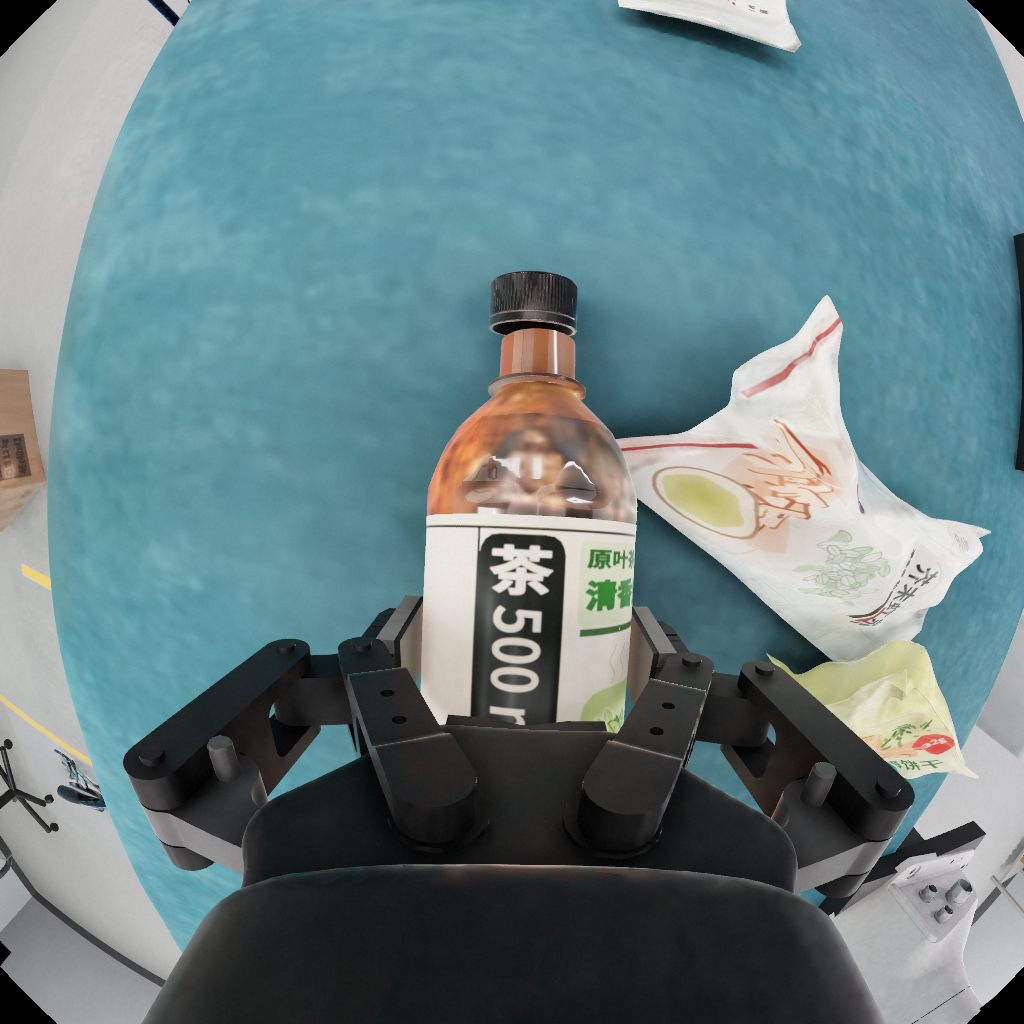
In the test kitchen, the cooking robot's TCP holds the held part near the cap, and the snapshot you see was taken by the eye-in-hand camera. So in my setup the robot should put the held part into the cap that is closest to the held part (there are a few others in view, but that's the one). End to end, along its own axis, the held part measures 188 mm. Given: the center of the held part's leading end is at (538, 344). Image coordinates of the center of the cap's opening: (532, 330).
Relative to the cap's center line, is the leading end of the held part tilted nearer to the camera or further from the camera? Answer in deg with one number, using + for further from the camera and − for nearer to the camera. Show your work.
If it were straight, the held part would be seen about 79° from end-on
It's seen about 65° from end-on
Its tail end leans 79 - 65 = 14° nearer to the camera, so its leading end points further from the camera
Answer: 14
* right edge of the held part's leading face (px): (575, 346)
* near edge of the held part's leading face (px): (539, 328)
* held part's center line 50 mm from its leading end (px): (533, 489)
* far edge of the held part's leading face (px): (537, 358)
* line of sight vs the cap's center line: 78°
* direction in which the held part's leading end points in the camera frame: [0.05, -1.00, 0.07]
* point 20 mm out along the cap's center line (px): (530, 387)
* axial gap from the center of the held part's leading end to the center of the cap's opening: 4.8 mm
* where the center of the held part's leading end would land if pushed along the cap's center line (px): (538, 330)
